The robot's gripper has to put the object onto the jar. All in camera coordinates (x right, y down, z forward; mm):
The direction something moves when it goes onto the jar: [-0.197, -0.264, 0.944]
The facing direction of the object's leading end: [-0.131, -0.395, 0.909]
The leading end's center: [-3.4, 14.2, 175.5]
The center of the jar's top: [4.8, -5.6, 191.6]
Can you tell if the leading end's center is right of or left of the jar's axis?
left

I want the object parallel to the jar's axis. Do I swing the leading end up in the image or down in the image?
down

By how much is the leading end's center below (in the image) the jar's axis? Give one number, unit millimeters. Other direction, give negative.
+14.7

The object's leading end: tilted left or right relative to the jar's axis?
right
